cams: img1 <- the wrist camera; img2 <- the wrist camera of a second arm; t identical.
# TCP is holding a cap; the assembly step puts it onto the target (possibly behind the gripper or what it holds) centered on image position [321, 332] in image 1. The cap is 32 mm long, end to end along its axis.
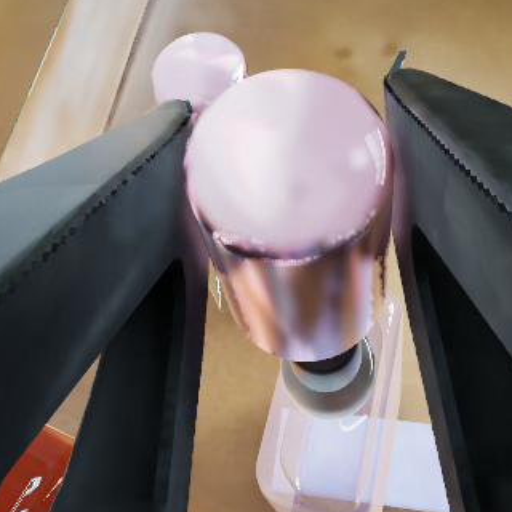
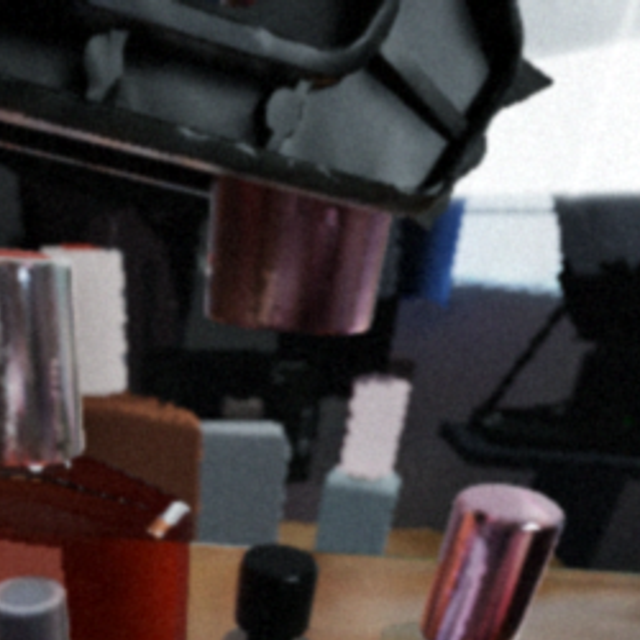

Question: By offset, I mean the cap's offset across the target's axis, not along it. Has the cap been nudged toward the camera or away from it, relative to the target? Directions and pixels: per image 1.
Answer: Toward it

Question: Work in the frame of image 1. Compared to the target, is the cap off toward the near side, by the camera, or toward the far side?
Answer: Toward the near side, 3.0 mm.
